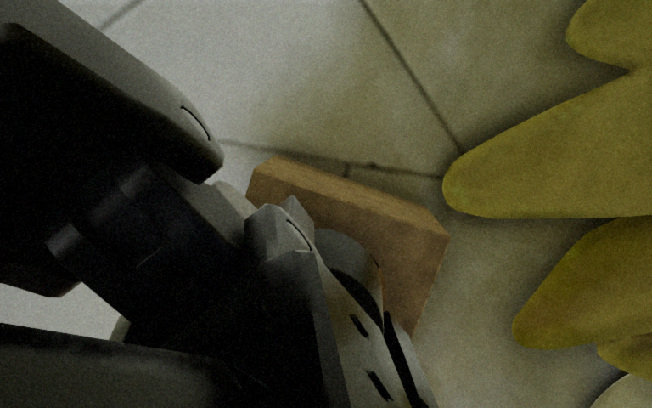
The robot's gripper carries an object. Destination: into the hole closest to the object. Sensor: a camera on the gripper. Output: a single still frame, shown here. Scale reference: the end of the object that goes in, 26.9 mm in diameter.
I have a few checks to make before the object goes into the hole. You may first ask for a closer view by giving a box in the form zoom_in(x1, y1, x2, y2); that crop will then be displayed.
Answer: zoom_in(200, 98, 510, 408)
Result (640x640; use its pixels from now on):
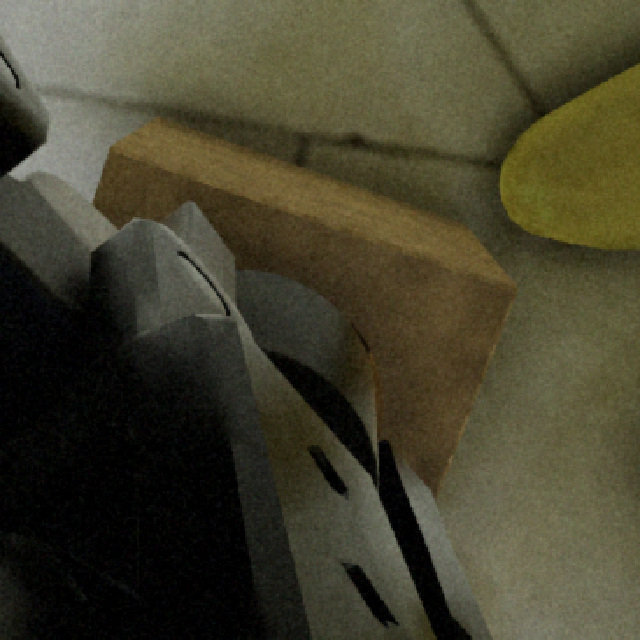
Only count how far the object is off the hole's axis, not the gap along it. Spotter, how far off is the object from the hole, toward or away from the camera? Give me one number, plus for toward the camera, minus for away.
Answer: +6.6 mm
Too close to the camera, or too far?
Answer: Too close.
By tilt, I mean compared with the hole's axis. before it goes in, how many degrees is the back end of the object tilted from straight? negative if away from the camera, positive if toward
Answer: -5°
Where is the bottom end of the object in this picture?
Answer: (243, 392)
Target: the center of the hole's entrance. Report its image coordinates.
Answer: (244, 407)
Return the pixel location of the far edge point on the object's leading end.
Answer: (224, 510)
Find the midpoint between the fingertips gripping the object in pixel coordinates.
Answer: (236, 408)
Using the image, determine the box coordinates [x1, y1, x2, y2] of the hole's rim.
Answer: [105, 272, 383, 539]
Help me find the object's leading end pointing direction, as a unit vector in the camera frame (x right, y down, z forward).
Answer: [0.05, -0.23, 0.97]
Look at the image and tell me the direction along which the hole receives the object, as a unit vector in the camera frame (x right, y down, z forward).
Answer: [0.03, -0.15, 0.99]
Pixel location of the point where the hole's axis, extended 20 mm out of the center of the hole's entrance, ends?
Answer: (235, 466)
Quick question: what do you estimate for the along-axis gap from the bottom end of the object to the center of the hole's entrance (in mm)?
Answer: 16.2
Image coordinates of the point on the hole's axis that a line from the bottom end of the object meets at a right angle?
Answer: (237, 453)
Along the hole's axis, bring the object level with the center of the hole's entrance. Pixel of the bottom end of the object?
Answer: (249, 352)
